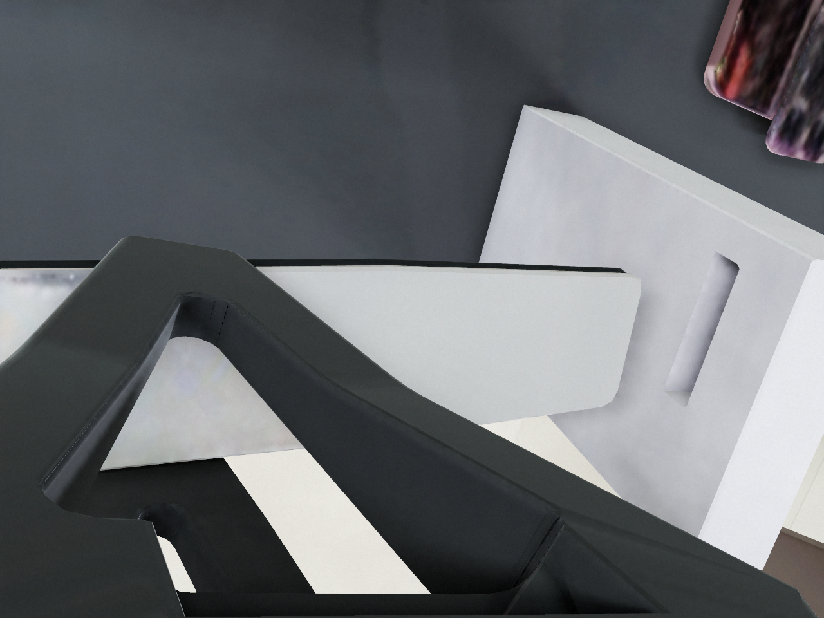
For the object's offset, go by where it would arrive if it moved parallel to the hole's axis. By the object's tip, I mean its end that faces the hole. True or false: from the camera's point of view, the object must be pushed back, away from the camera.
False
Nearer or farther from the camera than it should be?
farther
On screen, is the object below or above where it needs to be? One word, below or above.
below
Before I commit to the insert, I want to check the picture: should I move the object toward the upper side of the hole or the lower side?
Move it toward the upper side in the picture.
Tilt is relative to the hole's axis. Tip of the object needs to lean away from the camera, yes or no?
No
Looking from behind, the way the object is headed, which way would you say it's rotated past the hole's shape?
Counterclockwise.
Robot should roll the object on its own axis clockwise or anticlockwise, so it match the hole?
clockwise
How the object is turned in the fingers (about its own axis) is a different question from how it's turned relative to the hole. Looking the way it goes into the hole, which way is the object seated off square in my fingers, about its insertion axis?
Counterclockwise
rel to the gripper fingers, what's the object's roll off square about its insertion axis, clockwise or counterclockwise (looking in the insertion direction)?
counterclockwise
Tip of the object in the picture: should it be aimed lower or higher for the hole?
lower
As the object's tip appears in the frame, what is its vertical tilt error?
Tip tilted up
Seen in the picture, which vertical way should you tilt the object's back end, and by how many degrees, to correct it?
Up, 5°
